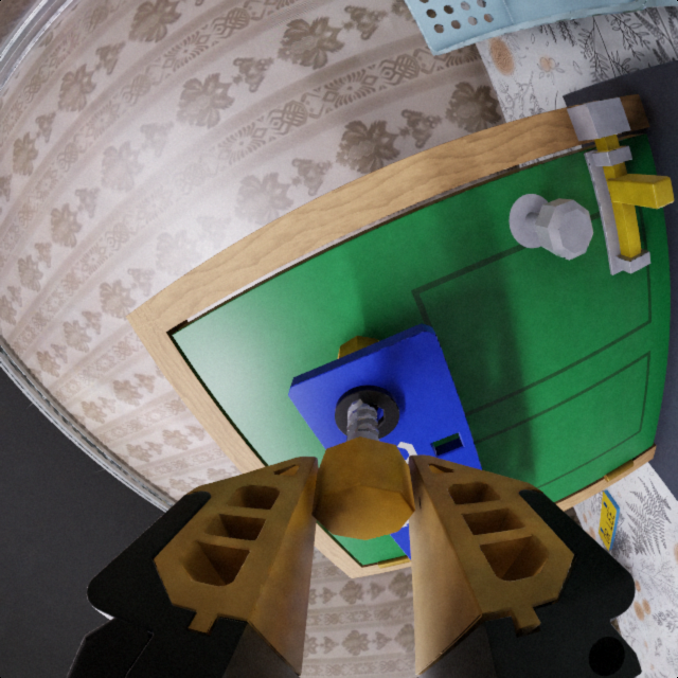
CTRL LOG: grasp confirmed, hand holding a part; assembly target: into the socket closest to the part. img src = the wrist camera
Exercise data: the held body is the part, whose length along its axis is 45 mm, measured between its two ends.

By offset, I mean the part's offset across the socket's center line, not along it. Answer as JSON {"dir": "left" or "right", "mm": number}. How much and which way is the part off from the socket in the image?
{"dir": "left", "mm": 2}
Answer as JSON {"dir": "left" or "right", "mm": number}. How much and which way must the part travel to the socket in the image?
{"dir": "right", "mm": 2}
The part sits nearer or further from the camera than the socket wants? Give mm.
Nearer, 6 mm.
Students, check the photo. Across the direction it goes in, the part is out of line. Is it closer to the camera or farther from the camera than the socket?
Closer
